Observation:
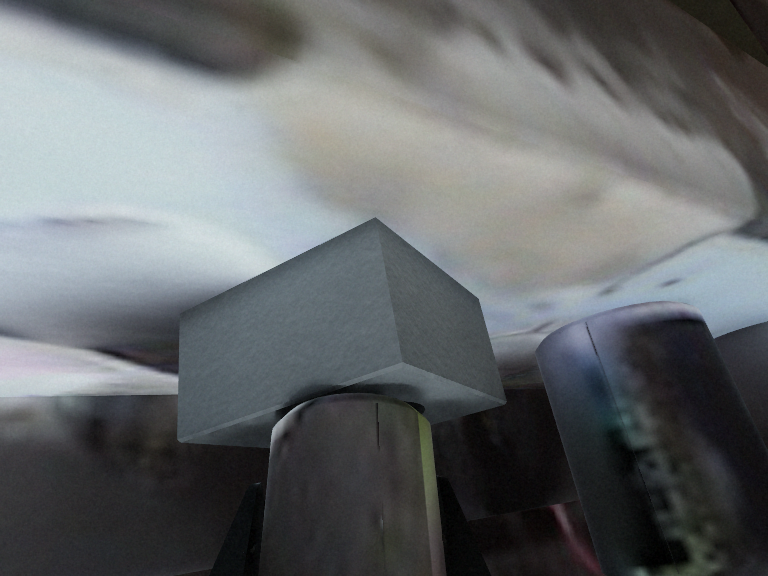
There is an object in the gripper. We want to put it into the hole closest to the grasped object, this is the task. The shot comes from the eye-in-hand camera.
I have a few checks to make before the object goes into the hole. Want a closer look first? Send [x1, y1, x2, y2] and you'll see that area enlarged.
[180, 126, 630, 576]
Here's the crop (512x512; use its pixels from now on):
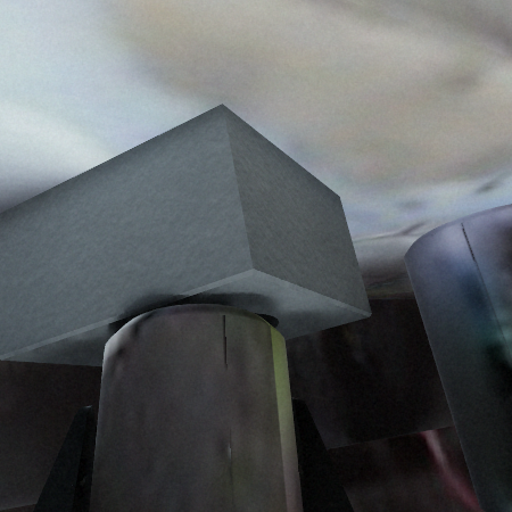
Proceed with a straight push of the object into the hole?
No. Swing the object's tail end 7° to the right and 10° further from the camera, pivoting on its leading end. Move the object 16.5 mm further from the camera. Then slide it straight in.
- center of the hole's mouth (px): [192, 338]
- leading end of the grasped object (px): [195, 334]
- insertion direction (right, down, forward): [-0.16, -0.88, 0.44]
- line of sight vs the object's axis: 68°
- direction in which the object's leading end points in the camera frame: [-0.04, -0.80, 0.60]
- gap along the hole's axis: 2.9 mm
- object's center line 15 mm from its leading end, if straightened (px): [209, 445]
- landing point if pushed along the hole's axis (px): [192, 315]
